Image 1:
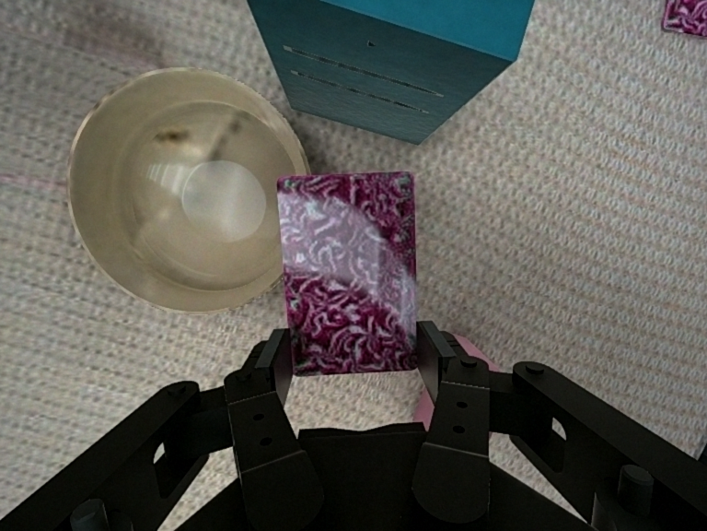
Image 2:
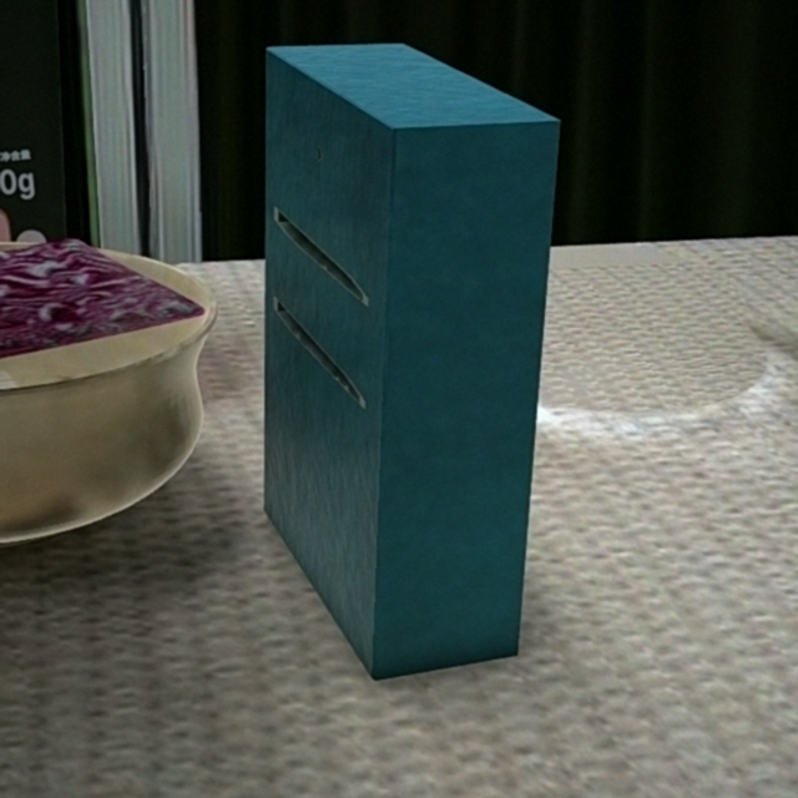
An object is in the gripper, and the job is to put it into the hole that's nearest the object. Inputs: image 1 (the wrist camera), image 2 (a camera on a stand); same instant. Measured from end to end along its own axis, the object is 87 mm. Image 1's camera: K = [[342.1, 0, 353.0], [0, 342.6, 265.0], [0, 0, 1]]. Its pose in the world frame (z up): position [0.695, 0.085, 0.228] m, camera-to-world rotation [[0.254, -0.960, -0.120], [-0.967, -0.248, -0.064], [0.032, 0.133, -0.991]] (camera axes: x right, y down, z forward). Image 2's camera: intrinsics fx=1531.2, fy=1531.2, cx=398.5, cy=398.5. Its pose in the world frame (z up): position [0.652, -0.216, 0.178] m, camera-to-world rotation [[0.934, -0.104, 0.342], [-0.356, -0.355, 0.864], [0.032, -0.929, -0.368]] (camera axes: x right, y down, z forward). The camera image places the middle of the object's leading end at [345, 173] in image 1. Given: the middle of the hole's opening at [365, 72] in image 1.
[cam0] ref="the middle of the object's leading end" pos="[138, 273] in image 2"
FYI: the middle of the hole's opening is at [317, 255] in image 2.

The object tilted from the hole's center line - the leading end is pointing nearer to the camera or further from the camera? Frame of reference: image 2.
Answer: Further

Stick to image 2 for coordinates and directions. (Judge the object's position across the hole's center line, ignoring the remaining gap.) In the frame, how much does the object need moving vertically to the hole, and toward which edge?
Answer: 1.0 mm, toward the top edge

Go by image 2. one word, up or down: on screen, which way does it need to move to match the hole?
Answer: up

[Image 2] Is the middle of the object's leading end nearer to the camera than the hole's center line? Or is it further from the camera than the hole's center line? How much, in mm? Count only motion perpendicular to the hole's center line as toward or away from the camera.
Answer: Nearer, 2.2 mm
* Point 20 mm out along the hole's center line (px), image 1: [352, 123]
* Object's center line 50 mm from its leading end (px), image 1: [351, 292]
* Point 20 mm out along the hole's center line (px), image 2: [228, 261]
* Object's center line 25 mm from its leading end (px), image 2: [27, 293]
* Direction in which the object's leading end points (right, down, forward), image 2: [0.78, -0.21, 0.58]
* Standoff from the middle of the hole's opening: 39.8 mm
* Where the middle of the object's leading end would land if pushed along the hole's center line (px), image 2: [320, 259]
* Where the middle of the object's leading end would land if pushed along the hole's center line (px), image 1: [370, 74]

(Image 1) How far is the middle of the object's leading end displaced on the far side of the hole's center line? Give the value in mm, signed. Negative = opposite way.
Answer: 0.2
